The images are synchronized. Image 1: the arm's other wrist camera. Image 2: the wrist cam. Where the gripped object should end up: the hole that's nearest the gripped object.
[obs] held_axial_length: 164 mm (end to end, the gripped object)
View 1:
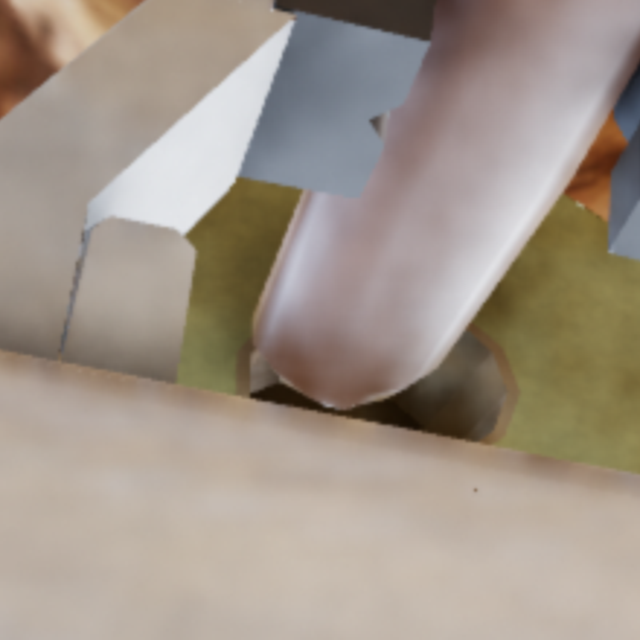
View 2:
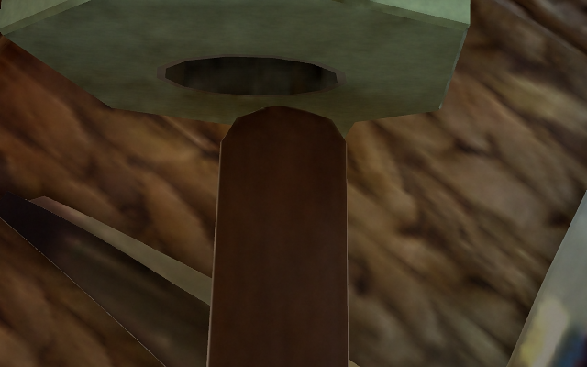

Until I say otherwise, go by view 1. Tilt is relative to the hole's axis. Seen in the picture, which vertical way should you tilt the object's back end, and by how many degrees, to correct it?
Down, 4.1°
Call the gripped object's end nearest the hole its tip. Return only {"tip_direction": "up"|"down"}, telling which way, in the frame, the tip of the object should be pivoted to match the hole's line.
{"tip_direction": "up"}
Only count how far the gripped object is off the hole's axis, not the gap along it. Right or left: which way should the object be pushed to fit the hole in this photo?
It should be pushed to the right.
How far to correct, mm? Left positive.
-4.7 mm
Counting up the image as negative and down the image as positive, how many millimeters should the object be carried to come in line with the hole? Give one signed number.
+0.6 mm
